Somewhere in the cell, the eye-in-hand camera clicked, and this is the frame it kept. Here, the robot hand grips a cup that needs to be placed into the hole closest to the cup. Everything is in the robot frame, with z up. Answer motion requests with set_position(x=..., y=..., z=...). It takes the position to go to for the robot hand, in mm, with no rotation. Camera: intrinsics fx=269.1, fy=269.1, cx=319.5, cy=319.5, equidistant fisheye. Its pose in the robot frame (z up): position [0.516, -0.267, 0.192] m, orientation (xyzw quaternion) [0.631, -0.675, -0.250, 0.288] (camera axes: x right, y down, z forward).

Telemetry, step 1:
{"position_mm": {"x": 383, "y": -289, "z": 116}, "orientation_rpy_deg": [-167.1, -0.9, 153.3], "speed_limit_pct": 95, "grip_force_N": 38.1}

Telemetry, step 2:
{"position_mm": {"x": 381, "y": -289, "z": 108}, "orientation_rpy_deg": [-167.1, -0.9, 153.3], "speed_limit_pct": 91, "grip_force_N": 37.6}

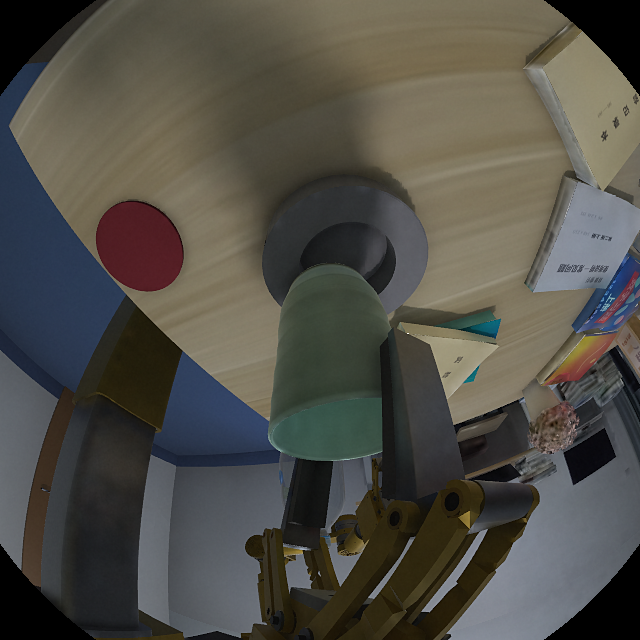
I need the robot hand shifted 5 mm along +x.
set_position(x=386, y=-289, z=108)
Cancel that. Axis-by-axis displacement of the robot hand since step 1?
{"x": -2, "y": 0, "z": -8}
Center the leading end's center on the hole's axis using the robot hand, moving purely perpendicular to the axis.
set_position(x=402, y=-305, z=108)
